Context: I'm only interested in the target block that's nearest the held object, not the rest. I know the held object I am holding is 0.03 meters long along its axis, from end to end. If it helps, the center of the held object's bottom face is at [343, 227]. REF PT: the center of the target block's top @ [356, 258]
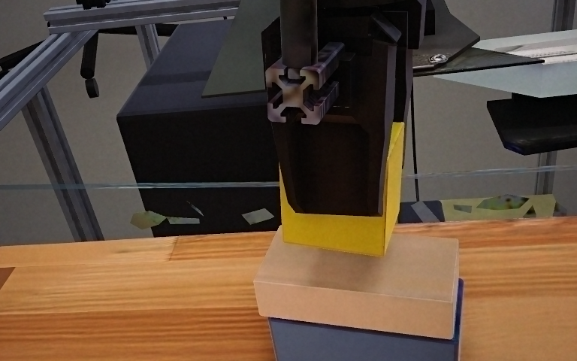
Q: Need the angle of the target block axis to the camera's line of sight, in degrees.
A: 49
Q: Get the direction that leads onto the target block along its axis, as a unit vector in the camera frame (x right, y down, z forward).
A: [0.13, 0.83, 0.54]
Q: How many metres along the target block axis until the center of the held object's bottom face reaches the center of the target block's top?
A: 0.015 m
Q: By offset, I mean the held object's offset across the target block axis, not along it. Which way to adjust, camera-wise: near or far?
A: Far.
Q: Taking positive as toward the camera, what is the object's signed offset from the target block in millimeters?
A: +3 mm
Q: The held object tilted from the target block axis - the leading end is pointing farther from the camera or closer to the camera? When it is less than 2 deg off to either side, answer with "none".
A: closer
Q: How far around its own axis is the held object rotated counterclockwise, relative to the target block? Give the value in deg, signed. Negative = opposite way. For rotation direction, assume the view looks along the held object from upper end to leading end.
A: -1
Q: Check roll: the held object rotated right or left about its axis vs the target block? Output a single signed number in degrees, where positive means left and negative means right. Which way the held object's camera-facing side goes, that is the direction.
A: 1
